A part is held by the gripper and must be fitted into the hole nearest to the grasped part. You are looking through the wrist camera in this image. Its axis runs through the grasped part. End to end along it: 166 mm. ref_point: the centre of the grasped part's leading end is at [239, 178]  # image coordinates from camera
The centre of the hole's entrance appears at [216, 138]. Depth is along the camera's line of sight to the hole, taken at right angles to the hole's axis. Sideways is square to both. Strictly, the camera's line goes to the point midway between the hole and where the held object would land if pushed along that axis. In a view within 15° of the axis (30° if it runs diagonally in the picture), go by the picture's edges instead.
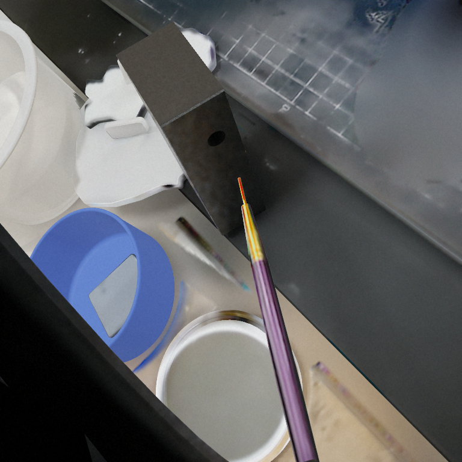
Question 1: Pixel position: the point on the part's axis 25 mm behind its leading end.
[252, 233]
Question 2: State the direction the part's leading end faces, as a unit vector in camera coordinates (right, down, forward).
[-0.16, -0.77, 0.61]
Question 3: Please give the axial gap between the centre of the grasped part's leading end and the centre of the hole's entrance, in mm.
14
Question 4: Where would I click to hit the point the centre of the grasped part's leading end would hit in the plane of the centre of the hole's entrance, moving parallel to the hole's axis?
[221, 152]
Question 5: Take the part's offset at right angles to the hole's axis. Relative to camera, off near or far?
Far
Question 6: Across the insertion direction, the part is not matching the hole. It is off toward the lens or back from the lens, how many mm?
Back from the lens, 8 mm.
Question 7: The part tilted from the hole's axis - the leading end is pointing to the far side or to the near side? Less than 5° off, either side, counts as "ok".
far side
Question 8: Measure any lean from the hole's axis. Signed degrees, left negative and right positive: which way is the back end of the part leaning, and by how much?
-15°
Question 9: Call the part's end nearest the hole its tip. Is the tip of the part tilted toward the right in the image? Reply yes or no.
yes
